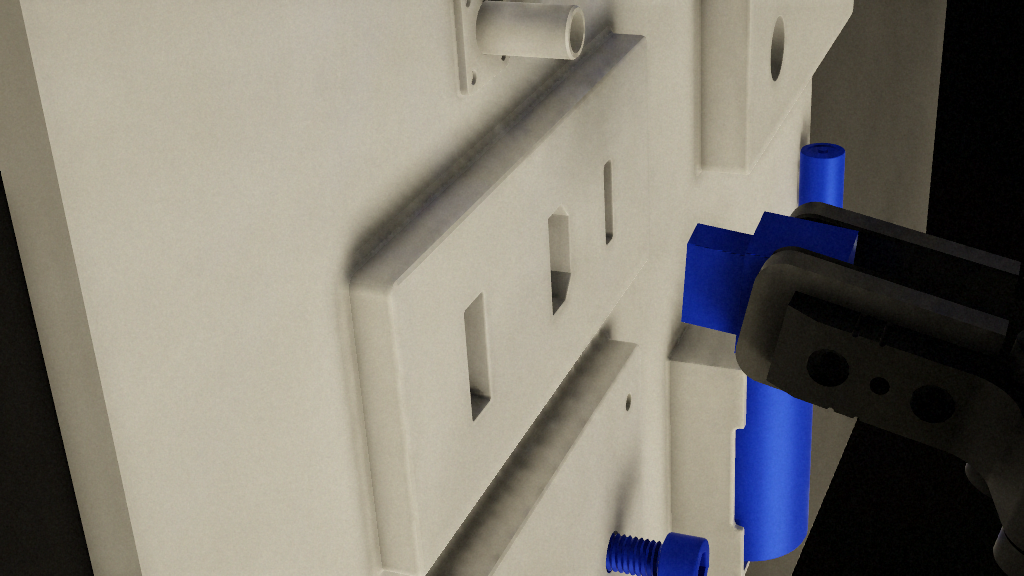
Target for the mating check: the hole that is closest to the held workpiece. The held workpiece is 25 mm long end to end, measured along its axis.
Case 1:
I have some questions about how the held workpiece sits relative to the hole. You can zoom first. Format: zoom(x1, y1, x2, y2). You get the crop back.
zoom(480, 120, 830, 470)
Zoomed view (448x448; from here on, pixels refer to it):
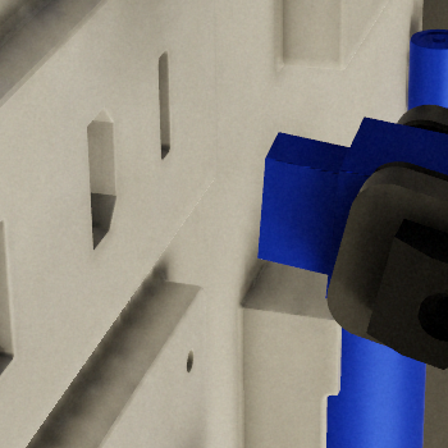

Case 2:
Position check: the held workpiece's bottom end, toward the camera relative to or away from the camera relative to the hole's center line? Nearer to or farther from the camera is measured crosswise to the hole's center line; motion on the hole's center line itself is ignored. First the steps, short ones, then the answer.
Leading end at (270,191), hole at (103,174)
Gap along the axis ≈ 24.9 mm
Pushed straight in, it lands at (91,170)
Its miss has a component of 12.2 px toward the camera
Scale that way ≈ 2.41 px/mm
Offset = 12.2 / 2.41 = 5.1 mm
So: Toward

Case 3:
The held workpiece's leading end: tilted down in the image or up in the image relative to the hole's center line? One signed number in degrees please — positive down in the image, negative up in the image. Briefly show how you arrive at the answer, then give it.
Leading end at (270,191)
10 mm back along its center line: (344,208)
If it were straight, that would be at (345,200)
The difference has a component of 8.3 px down in the image
At about 7.76 px/mm, that's 8.3 / 7.76 = 1.1 mm
Its rear end leans asin(1.1 / 10) = 6° that way, so its leading end points up in the image
So: -6

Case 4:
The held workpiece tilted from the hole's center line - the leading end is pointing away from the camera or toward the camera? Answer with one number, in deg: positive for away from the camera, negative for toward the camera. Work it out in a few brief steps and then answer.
Leading end at (270,191)
10 mm back along its center line: (344,208)
If it were straight, that would be at (345,200)
The difference has a component of 0.8 px away from the camera
At about 1.58 px/mm, that's 0.8 / 1.58 = 0.5 mm
Its rear end leans asin(0.5 / 10) = 3° that way, so its leading end points toward the camera
So: -3

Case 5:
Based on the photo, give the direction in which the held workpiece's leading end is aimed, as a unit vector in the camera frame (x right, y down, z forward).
[-0.93, -0.22, 0.30]

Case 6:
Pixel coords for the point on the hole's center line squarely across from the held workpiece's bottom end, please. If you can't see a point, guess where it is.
(279,194)
